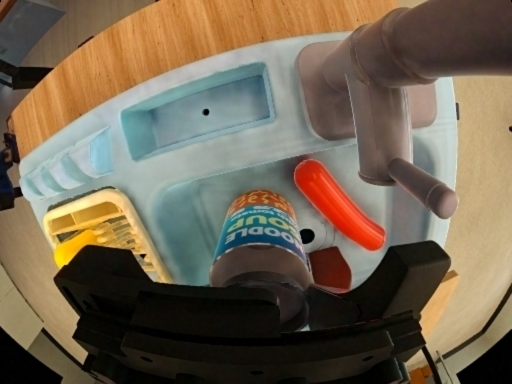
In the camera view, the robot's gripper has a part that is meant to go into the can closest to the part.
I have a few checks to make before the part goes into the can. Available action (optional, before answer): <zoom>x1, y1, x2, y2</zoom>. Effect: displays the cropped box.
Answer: <zoom>200, 184, 400, 384</zoom>
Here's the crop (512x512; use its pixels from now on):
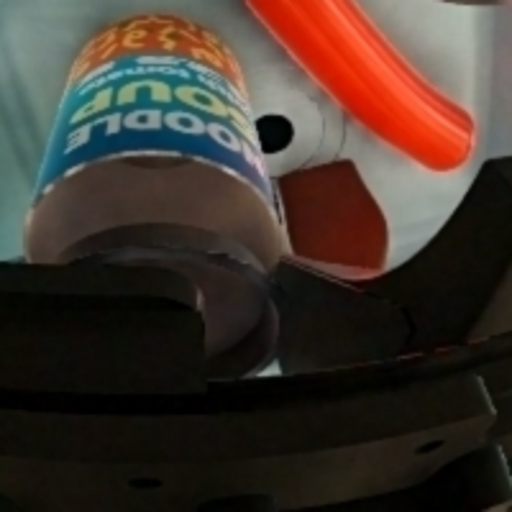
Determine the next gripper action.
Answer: Move the part 0.8 mm to the left and 17.2 mm nearer to the camera. Then push it straight in.
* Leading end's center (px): [154, 305]
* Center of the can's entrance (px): [152, 255]
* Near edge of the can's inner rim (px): [153, 153]
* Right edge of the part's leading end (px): [268, 301]
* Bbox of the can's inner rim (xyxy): [27, 154, 277, 330]
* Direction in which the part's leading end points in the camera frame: [0.00, -0.37, 0.93]
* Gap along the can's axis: 1.3 mm
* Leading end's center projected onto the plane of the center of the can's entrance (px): [154, 301]
